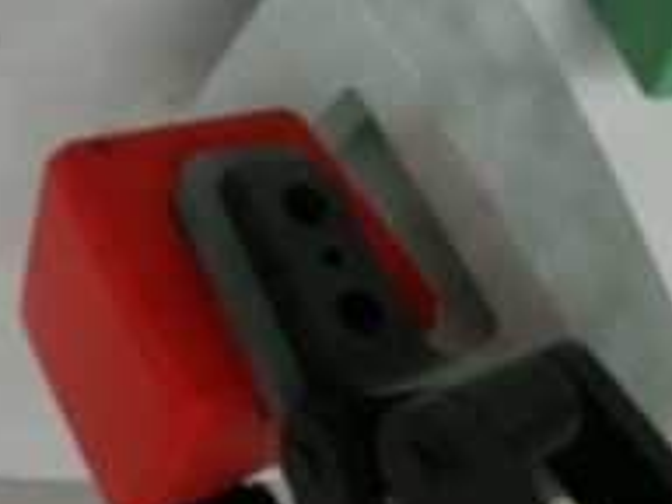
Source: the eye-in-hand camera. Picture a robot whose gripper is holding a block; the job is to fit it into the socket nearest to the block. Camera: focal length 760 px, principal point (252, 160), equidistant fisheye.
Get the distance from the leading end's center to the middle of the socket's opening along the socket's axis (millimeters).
7 mm
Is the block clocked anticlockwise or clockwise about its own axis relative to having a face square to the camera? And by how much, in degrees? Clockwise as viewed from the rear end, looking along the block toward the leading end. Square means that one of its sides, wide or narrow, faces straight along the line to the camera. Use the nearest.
Anticlockwise, 25 deg
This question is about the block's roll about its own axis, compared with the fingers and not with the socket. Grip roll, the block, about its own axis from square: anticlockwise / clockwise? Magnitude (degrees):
Anticlockwise, 7 deg
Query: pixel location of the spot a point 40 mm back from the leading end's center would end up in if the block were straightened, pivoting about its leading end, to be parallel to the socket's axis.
(128, 331)
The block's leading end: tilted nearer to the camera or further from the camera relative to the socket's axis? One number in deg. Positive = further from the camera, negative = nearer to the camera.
-5
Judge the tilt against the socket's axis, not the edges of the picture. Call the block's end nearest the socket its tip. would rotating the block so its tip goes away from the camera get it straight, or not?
yes
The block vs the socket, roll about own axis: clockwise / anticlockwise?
Anticlockwise
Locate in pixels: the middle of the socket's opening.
(341, 274)
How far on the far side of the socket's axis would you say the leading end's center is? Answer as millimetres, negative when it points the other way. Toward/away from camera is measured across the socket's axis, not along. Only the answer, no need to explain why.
0
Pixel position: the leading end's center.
(316, 281)
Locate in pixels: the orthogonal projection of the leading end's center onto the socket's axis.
(314, 282)
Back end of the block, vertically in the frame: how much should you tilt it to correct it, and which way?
2°, up
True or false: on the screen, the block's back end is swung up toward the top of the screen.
False
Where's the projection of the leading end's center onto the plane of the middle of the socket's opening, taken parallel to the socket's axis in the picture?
(342, 273)
